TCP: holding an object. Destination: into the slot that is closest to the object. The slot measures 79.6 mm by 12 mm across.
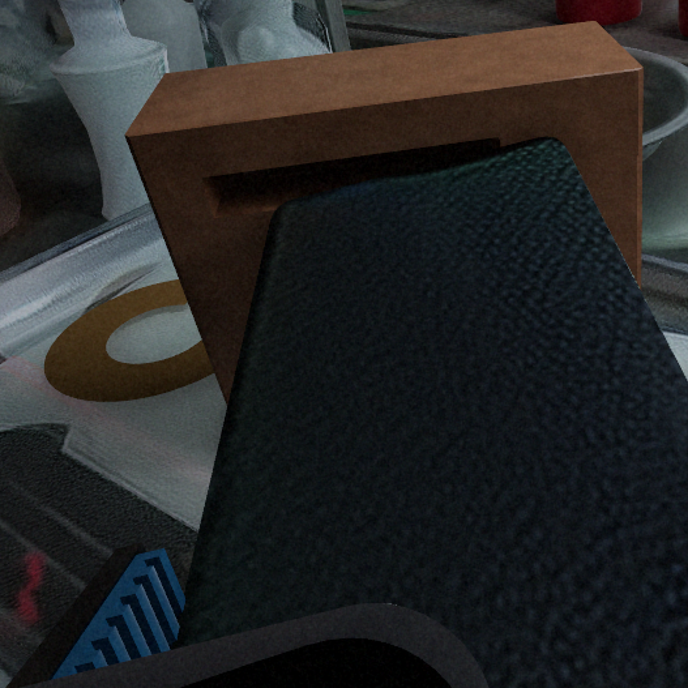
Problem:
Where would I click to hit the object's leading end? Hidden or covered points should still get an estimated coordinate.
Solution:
(422, 181)
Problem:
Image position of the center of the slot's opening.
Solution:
(357, 177)
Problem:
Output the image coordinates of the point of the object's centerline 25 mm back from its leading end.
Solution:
(427, 228)
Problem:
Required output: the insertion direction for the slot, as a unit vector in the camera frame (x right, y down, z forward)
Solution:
[-0.18, -0.55, 0.82]
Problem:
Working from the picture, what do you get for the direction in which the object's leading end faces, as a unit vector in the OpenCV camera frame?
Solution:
[-0.16, -0.58, 0.80]
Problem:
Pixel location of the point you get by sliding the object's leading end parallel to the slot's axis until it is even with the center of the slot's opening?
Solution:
(419, 164)
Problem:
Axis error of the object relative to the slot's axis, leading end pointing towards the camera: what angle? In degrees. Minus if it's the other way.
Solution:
2
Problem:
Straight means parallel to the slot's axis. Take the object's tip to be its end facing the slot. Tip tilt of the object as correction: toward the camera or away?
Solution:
As correction, the tip should be tilted 2° away from the camera.
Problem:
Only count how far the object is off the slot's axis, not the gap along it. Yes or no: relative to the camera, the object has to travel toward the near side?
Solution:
No
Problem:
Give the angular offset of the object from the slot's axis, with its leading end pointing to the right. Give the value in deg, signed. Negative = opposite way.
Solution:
1
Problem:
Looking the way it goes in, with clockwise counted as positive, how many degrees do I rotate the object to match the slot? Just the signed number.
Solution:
+7
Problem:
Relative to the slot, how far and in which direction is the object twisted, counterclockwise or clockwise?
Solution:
It's twisted 7° counterclockwise.
